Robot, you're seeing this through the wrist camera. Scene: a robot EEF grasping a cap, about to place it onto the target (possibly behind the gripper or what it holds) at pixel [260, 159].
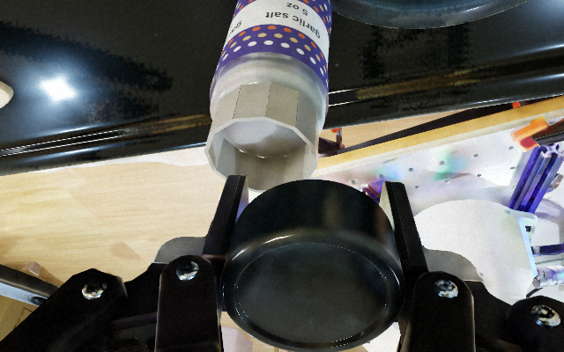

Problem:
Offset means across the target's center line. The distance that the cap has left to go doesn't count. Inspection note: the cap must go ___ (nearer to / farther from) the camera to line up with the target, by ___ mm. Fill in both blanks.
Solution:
Farther from, 4.0 mm

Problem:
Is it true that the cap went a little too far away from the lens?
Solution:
No

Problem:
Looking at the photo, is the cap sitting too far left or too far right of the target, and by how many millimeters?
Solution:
Too far right, 19.2 mm

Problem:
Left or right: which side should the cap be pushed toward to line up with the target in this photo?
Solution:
left

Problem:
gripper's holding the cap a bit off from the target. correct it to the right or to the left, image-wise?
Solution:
to the left

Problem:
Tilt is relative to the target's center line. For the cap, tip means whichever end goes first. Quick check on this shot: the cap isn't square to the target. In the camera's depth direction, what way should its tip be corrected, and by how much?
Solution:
Toward the camera, 18°

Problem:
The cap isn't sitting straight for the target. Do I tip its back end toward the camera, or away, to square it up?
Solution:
Away
